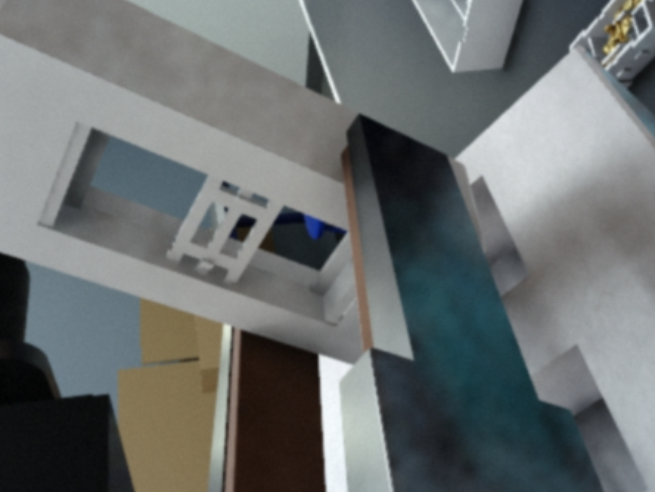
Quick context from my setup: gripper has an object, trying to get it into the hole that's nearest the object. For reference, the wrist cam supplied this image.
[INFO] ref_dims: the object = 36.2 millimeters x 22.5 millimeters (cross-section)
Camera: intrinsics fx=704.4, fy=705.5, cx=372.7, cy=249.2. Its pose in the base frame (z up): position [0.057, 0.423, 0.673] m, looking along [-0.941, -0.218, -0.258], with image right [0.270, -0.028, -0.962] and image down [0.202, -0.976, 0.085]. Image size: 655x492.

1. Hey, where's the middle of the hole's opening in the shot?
[436, 278]
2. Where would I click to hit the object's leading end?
[424, 273]
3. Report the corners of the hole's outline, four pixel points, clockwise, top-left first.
[357, 285], [482, 174], [535, 270], [392, 380]
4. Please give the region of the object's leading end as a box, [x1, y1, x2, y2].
[368, 166, 497, 378]
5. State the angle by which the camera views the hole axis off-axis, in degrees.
42°
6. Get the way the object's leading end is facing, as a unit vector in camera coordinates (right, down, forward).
[0.85, 0.34, 0.40]
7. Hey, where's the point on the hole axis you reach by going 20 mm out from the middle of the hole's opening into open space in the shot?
[370, 253]
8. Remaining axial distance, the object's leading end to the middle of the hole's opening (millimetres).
13.6 mm
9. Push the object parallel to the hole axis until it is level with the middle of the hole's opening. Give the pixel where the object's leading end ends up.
[468, 289]
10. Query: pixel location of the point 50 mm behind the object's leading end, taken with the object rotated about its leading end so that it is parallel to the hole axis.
[191, 185]
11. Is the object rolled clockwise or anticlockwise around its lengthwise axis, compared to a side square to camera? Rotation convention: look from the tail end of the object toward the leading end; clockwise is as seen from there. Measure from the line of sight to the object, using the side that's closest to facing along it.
Clockwise
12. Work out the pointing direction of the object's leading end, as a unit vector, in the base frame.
[-0.08, -0.44, -0.89]
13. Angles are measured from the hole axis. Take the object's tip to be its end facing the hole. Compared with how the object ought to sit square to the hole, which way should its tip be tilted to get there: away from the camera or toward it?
Away from the camera
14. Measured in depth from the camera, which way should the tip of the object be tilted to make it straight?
Away from the camera
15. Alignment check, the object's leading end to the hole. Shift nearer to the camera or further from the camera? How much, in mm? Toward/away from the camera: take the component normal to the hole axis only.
Further, 8.8 mm
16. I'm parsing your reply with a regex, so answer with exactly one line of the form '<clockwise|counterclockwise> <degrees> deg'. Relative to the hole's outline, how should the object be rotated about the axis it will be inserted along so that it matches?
clockwise 3 deg
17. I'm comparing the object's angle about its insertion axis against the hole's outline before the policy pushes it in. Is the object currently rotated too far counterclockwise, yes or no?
Yes.
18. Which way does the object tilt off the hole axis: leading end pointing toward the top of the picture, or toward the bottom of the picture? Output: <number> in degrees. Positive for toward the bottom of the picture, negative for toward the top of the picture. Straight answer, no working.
1
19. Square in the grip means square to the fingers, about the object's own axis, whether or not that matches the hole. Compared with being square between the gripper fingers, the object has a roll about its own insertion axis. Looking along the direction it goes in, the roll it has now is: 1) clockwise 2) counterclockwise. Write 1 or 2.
2
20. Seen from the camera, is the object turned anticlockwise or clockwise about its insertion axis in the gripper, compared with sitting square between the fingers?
Anticlockwise
